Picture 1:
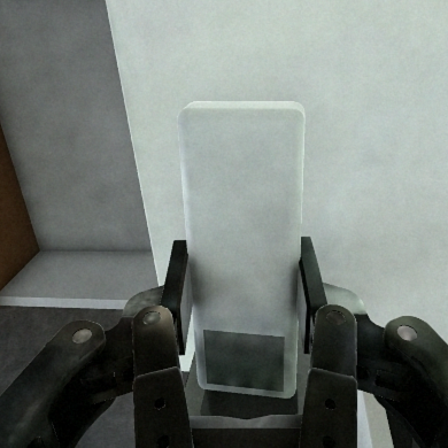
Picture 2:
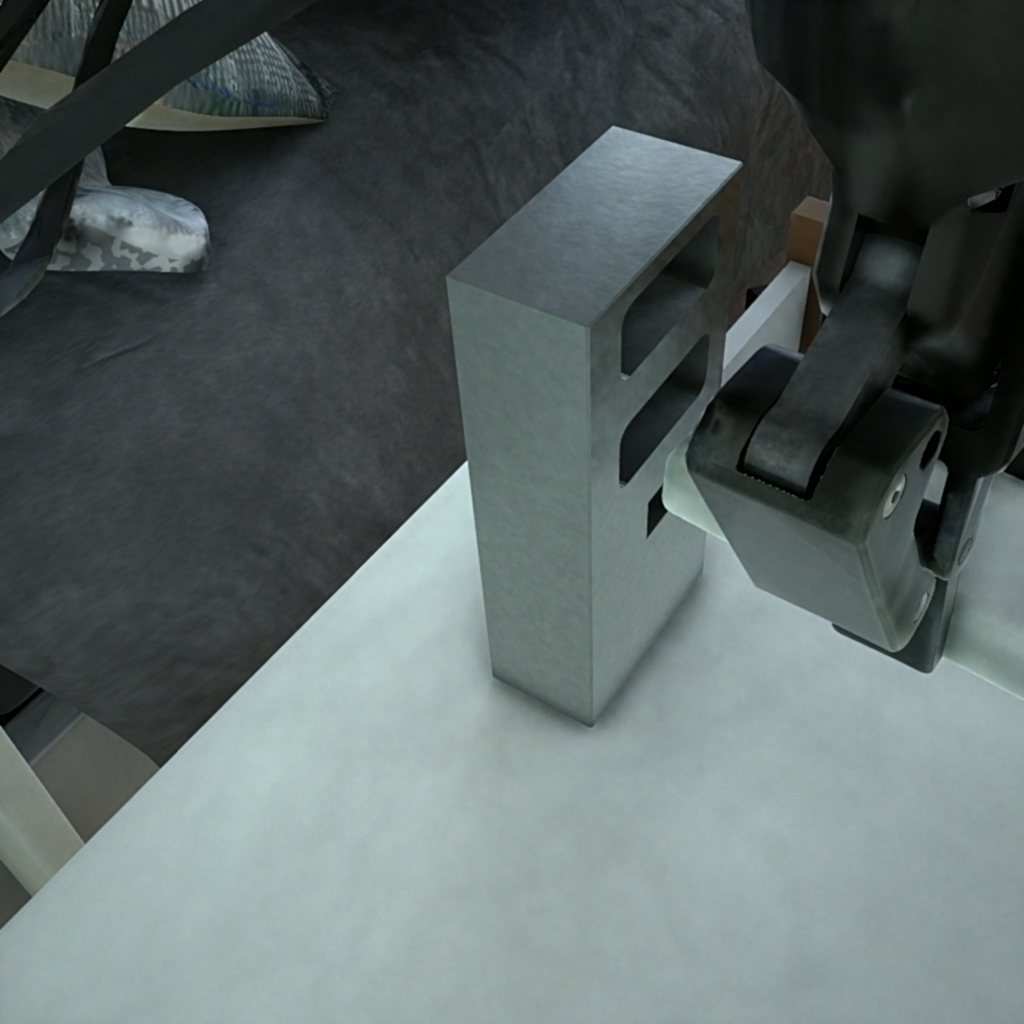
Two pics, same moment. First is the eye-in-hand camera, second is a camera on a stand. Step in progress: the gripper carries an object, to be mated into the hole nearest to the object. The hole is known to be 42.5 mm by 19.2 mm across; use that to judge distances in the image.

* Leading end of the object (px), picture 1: (247, 380)
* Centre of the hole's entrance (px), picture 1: (249, 401)
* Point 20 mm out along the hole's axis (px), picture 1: (245, 368)
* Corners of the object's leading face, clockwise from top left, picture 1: (207, 361), (294, 370), (293, 401), (198, 391)
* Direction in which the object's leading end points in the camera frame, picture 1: [0.03, 0.93, 0.36]
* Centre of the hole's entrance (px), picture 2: (665, 408)
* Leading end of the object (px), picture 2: (707, 431)
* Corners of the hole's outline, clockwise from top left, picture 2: (710, 325), (705, 387), (618, 494), (619, 433)
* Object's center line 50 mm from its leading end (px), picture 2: (910, 530)
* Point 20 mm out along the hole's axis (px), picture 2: (744, 439)
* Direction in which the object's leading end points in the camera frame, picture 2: [-0.79, -0.45, 0.42]
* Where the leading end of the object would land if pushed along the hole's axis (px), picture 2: (665, 414)
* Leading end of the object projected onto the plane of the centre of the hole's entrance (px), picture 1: (250, 398)
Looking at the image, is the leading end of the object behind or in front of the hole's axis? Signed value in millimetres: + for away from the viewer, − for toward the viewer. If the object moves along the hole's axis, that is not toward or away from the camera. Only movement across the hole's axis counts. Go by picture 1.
2
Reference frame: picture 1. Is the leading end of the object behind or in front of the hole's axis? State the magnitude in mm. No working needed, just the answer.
Behind, 2 mm
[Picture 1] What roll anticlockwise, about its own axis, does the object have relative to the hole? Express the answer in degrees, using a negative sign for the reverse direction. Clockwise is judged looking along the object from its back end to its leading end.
-1
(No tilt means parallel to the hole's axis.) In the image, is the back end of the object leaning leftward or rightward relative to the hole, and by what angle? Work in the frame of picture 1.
Rightward, 5°
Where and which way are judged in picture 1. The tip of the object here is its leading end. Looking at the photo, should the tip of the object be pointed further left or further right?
It should be pointed further right.
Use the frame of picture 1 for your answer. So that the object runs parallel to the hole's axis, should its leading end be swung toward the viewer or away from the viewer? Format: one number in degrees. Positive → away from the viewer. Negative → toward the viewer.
1
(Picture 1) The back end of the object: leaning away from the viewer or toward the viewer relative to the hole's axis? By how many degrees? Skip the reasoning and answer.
Away, 1°
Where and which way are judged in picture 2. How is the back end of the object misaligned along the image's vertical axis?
Tilted down
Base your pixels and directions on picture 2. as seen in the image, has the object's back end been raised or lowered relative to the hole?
it's been lowered.
